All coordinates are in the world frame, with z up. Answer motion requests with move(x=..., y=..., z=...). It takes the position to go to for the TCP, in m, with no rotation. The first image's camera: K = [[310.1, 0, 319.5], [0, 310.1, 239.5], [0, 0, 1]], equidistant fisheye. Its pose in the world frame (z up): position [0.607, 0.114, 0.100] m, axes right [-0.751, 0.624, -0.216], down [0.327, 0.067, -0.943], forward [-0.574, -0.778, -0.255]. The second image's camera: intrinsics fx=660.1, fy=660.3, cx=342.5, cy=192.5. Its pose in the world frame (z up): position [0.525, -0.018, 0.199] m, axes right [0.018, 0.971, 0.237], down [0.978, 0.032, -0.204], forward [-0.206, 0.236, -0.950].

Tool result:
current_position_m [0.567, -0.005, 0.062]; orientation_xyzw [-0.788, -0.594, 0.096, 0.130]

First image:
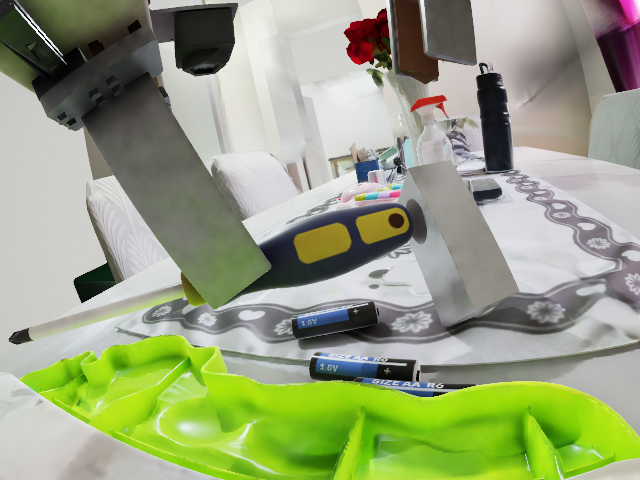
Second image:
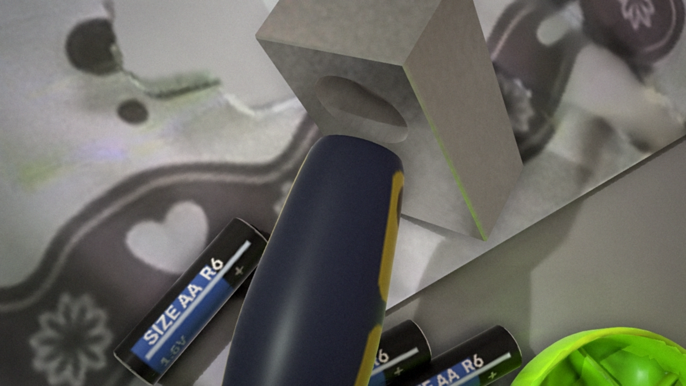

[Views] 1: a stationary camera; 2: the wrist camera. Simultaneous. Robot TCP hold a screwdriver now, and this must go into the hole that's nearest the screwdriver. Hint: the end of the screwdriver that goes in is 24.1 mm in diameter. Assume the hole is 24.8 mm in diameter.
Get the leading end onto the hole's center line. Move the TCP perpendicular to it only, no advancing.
move(x=0.565, y=-0.009, z=0.059)
